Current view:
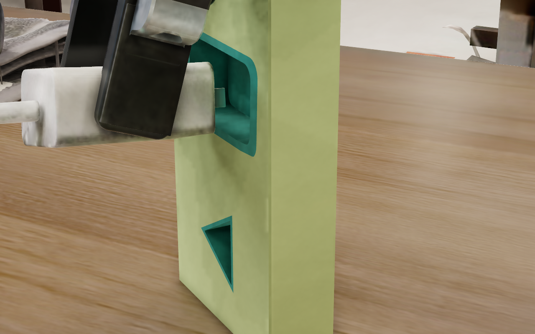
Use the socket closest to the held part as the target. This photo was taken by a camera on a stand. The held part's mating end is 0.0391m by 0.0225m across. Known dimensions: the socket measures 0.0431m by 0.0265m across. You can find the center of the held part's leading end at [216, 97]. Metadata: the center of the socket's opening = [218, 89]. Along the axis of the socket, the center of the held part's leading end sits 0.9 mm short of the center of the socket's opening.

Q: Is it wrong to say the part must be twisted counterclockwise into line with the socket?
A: Yes

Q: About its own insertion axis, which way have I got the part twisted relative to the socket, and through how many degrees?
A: Counterclockwise, through 16 degrees.

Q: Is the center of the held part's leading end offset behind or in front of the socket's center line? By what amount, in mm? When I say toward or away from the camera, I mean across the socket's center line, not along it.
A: behind, 0.4 mm

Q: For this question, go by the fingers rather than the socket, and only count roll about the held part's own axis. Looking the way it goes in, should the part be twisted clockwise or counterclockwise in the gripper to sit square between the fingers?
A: It should be twisted clockwise in the gripper.

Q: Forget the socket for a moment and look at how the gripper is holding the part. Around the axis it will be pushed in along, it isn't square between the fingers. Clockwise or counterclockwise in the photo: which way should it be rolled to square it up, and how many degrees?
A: clockwise, 8 degrees

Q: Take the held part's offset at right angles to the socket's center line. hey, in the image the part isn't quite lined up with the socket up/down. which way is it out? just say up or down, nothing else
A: down
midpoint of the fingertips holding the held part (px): [104, 124]
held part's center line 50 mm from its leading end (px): [59, 106]
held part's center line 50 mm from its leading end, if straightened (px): [61, 122]
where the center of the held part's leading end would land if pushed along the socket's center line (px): [219, 97]
